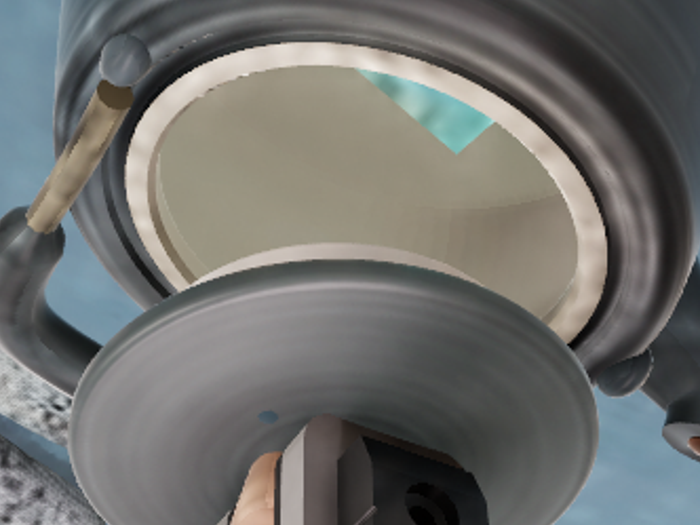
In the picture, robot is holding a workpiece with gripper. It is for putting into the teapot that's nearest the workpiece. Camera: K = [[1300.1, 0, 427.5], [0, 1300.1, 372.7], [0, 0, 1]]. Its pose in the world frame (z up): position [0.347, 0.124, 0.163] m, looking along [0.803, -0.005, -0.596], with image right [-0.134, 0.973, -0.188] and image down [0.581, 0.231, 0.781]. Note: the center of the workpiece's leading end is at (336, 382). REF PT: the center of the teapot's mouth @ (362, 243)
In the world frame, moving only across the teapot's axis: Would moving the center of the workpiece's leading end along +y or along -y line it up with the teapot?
-y
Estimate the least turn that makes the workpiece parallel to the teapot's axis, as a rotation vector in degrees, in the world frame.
[14, 5, 0]
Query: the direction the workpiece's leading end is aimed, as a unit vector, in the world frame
[0.09, -0.23, -0.97]
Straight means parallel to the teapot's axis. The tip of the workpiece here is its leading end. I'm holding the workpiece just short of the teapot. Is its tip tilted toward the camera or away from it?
Away from the camera.
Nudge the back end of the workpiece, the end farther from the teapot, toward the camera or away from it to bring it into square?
Away from it
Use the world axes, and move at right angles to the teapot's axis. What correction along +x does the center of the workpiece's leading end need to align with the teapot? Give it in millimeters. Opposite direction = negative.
-12
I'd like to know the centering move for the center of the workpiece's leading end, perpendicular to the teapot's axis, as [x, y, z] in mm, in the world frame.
[-11.5, -0.7, 0.0]
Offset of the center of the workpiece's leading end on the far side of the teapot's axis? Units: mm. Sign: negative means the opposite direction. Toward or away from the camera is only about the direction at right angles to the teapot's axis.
11
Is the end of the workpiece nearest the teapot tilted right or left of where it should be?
left
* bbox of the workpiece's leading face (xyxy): [137, 240, 531, 494]
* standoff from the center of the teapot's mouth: 13 mm
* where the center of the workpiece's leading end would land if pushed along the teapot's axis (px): (359, 303)
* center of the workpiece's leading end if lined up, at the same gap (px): (338, 323)
